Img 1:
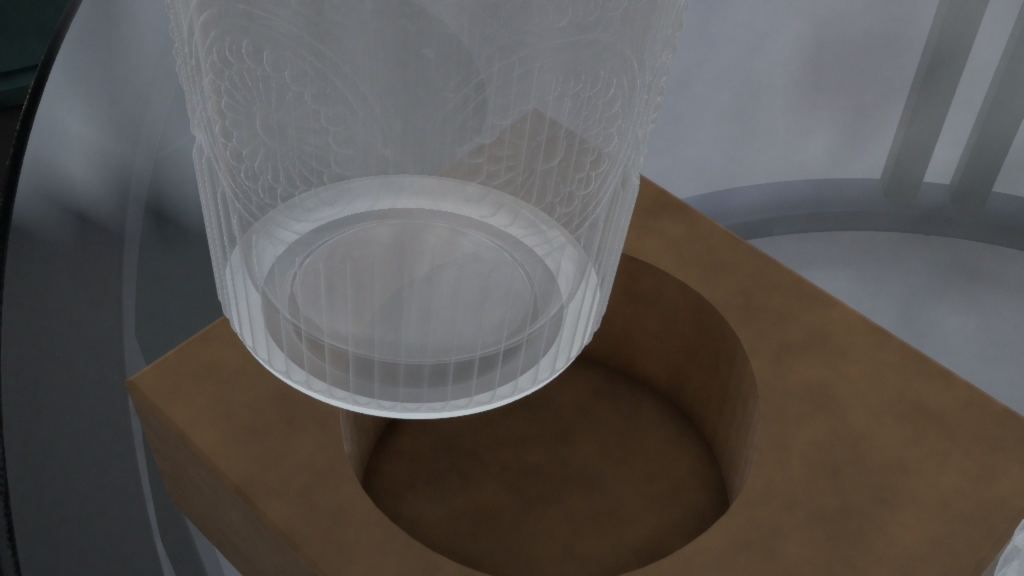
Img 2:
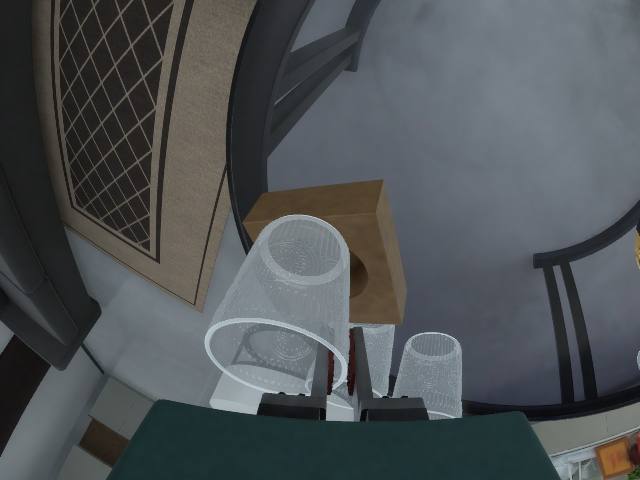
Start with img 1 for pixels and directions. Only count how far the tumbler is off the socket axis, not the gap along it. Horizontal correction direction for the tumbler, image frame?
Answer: right
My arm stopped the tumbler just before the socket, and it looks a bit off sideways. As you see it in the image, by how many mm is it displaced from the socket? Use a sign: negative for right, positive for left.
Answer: +23.7 mm
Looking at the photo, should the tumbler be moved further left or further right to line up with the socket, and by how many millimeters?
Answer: Further right, 23.7 mm
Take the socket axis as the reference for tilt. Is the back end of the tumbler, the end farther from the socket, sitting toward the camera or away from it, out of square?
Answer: Away from it
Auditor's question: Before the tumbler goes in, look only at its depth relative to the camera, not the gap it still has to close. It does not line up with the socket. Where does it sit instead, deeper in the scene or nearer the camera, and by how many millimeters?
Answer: Deeper in the scene, 18.2 mm
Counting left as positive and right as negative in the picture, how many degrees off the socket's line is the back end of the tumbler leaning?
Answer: -5°
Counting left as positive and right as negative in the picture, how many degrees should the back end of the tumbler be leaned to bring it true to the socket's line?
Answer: 5°
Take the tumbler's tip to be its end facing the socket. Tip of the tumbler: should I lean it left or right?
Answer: Right.
